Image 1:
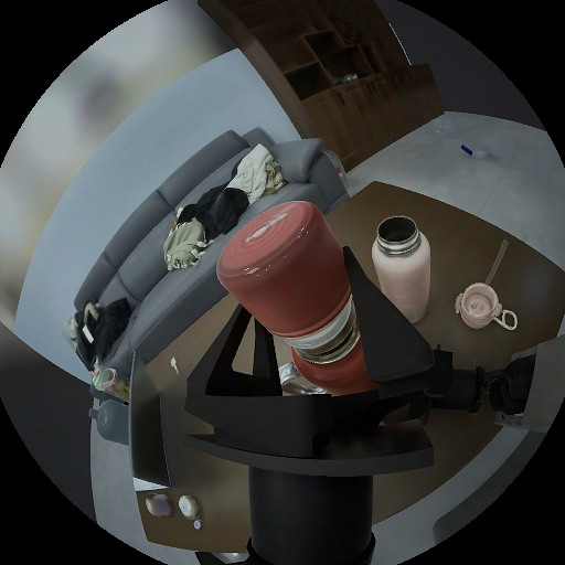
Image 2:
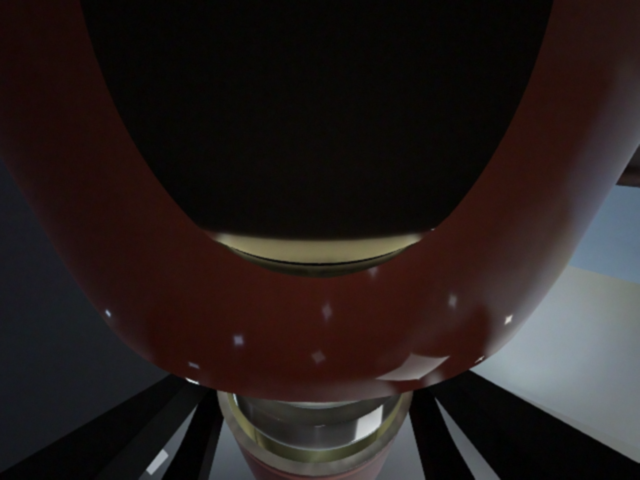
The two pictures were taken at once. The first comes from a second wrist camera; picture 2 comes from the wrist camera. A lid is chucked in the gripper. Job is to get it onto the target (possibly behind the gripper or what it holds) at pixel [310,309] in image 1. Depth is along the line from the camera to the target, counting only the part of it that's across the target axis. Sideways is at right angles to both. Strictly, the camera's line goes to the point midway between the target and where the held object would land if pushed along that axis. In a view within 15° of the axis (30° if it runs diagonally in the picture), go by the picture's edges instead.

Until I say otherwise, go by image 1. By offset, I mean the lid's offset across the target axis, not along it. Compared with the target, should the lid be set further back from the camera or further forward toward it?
Further forward
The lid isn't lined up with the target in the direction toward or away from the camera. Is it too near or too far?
Too far
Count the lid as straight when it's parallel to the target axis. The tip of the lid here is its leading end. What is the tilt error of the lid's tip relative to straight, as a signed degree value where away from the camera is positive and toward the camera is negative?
-4°
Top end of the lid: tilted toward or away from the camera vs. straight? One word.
away
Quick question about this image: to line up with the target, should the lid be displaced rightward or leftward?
It should be displaced leftward.
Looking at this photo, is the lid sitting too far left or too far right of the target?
It's sitting too far right.
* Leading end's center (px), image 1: x=304, y=293
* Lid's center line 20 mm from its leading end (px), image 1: x=289, y=271
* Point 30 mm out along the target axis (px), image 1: x=287, y=280
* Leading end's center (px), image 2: x=315, y=355
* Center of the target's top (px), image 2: x=316, y=355
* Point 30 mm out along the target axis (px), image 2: x=315, y=409
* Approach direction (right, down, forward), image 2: [0.02, -0.85, -0.52]
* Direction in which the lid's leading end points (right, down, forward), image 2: [0.01, -0.81, -0.59]
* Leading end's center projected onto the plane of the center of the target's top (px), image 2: x=315, y=337
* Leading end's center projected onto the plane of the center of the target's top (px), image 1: x=310, y=300
